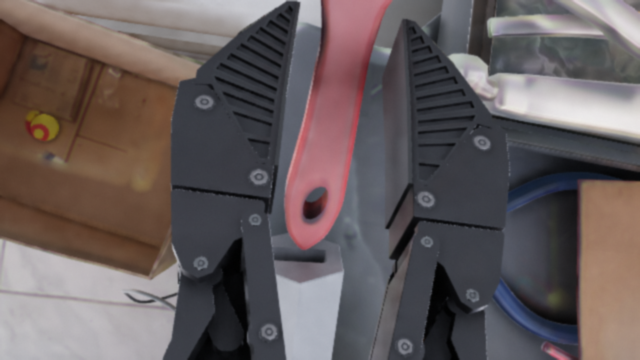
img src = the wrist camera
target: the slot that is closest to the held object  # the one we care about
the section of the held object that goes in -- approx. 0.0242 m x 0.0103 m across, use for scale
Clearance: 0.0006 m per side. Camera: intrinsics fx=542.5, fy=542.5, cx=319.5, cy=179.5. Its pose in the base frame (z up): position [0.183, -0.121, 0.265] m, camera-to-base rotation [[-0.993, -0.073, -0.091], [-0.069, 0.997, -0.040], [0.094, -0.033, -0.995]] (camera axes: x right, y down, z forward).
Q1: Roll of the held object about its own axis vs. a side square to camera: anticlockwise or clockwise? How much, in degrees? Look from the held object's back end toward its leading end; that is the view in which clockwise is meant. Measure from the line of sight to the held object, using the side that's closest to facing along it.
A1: 6 degrees anticlockwise
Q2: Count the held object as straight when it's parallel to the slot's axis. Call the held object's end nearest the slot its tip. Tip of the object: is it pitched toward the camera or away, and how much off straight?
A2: Away, 17°
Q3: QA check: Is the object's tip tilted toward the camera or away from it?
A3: The tip is tilted 17° away from the camera.
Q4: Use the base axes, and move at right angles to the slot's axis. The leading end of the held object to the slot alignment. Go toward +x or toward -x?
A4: +x
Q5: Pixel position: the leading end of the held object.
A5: [303, 243]
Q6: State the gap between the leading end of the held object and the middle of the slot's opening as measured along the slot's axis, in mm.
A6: 6
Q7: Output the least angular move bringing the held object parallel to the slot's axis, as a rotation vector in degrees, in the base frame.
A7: [17, 1, 3]
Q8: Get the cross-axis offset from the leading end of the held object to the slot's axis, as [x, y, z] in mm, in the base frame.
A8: [1.6, 0.1, 0.3]
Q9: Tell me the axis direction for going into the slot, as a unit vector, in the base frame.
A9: [0.00, 0.90, -0.44]
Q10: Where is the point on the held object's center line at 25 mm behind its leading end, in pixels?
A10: [312, 203]
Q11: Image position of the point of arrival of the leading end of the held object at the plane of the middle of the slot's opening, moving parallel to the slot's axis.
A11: [302, 254]
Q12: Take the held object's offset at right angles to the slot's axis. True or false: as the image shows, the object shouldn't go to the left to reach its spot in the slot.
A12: False
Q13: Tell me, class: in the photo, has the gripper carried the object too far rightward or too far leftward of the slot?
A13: It has carried it too far rightward.
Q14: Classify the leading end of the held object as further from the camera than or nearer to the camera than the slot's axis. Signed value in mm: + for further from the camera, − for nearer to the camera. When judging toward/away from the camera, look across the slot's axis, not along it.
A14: 0
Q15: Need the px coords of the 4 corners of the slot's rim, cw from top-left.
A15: [270, 246], [325, 249], [327, 263], [270, 260]
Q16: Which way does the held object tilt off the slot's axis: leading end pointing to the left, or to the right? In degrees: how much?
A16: 4 degrees left
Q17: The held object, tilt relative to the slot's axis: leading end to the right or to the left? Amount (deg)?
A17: 4 degrees left
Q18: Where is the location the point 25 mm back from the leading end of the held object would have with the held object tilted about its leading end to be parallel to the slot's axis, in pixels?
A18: [308, 193]
